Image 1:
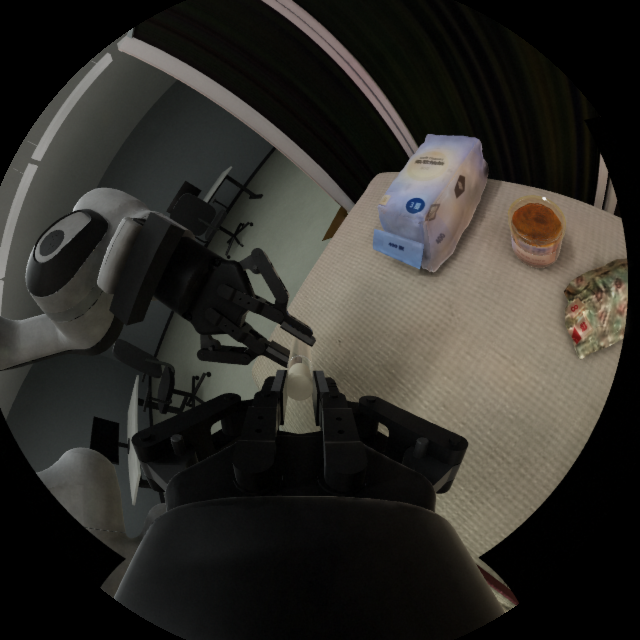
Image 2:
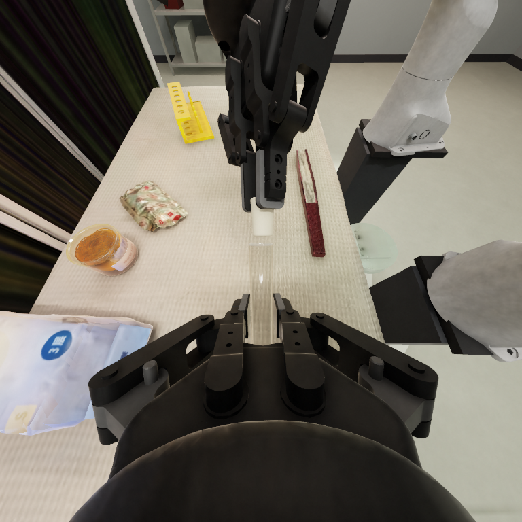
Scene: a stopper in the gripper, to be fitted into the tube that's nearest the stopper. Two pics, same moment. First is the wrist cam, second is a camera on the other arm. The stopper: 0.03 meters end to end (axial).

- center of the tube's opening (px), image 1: (299, 367)
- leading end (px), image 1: (299, 372)
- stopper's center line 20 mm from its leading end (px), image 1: (299, 382)
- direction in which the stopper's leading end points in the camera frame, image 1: [-0.07, -0.15, 0.99]
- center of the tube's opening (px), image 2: (260, 243)
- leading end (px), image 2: (262, 236)
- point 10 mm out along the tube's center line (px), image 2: (260, 231)
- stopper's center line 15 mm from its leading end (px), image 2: (262, 217)
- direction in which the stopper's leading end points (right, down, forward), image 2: [0.02, 0.99, 0.16]
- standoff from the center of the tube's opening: 6 mm
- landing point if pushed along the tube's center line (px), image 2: (262, 243)
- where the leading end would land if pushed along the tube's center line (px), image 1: (299, 369)

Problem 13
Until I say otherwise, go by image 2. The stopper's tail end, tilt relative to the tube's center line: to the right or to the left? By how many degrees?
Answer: 0°

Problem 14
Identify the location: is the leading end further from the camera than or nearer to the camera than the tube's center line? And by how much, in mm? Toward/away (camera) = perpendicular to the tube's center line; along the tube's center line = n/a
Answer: 1 mm further
